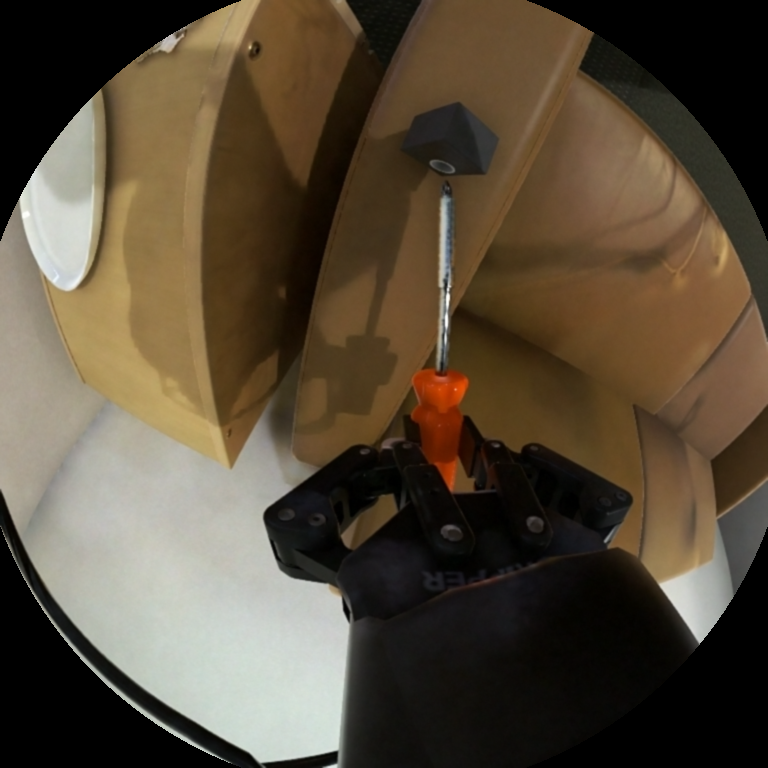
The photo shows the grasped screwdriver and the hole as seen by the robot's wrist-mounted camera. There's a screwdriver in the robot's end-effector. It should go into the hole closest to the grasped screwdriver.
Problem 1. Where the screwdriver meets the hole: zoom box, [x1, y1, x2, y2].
[390, 150, 490, 250]
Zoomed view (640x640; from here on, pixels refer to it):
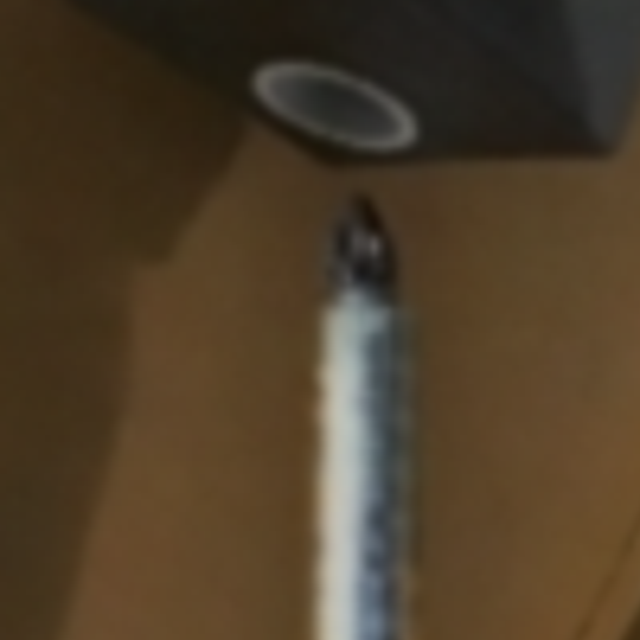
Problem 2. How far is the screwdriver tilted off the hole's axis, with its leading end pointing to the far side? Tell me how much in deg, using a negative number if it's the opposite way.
2
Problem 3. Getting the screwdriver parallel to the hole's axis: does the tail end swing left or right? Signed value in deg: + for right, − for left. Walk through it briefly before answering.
Leading end at [359, 194]
30 mm back along its center line: [362, 538]
If it were straight, that would be at [236, 513]
The difference has a component of 126.3 px right
At about 12.86 px/mm, that's 126.3 / 12.86 = 9.8 mm
Its tail end leans asin(9.8 / 30) = 19° that way, so its leading end points left
Final answer: -19
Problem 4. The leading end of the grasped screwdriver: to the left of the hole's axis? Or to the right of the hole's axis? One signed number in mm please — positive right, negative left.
4.3
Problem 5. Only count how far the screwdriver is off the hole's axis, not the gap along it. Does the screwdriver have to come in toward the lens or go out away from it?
in
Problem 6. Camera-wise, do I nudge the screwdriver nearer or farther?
nearer
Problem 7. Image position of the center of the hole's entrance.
[335, 107]
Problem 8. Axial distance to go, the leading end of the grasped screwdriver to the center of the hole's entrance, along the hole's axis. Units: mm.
4.1 mm
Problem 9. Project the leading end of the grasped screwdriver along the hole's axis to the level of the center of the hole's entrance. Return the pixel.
[375, 154]
